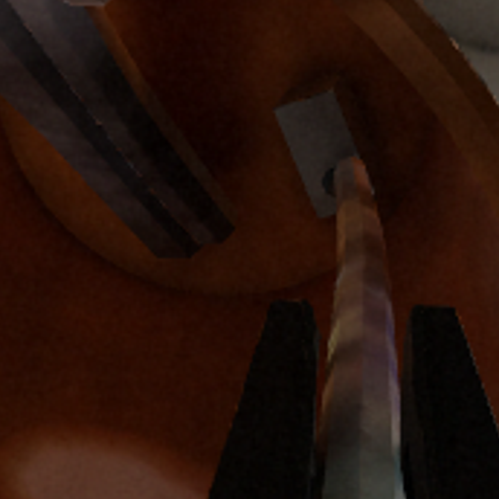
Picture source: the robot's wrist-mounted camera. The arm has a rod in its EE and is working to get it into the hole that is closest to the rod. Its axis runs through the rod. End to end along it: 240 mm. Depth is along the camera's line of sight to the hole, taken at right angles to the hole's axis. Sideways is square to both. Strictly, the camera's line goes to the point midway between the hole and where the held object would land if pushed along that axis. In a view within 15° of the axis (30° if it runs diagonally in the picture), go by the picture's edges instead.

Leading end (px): (350,172)
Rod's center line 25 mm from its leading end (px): (350,187)
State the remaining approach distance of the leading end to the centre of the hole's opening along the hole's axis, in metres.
Can't tell exactly from this far: probably 0.000 to 0.027 m. A closer look would help.
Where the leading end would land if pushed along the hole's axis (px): (352,168)
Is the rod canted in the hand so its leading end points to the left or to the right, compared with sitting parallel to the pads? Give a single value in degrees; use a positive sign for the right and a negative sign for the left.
1
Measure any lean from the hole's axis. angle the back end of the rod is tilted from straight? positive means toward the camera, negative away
+11°
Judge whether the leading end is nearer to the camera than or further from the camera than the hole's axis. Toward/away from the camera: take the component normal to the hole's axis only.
Nearer
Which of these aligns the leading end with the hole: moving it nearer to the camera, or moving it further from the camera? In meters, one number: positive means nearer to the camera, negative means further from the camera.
-0.006
